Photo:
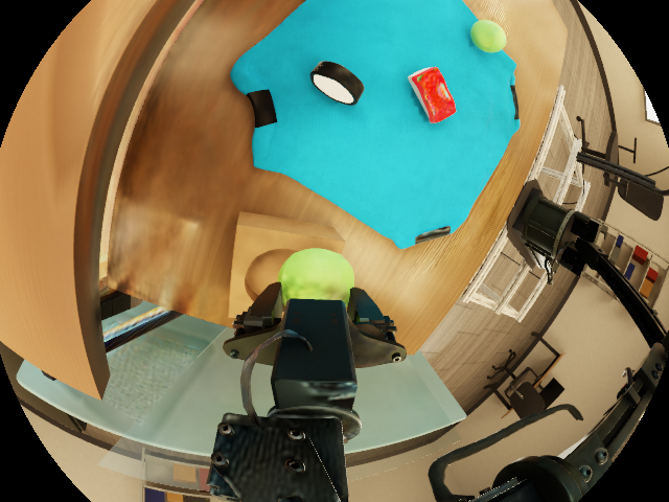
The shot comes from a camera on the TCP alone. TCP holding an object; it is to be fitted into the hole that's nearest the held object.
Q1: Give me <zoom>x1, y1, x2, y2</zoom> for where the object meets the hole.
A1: <zoom>220, 190, 420, 390</zoom>
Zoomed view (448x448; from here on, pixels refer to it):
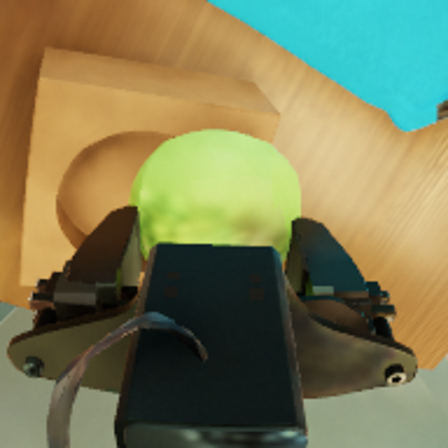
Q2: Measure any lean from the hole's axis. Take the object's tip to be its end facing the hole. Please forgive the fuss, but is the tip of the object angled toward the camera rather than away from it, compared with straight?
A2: No
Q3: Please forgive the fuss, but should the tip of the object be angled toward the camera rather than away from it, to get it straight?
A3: Yes
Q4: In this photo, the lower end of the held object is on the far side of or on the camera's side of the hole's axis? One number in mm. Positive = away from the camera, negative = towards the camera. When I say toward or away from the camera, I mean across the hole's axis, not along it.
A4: -0.3
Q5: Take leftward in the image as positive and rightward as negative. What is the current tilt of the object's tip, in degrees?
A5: -14°
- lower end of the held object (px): (216, 207)
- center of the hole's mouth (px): (139, 208)
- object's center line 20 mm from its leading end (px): (216, 241)
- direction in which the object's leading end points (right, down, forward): [-0.06, -0.45, 0.89]
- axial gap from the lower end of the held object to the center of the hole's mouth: 15.1 mm
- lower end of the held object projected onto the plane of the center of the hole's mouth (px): (207, 186)
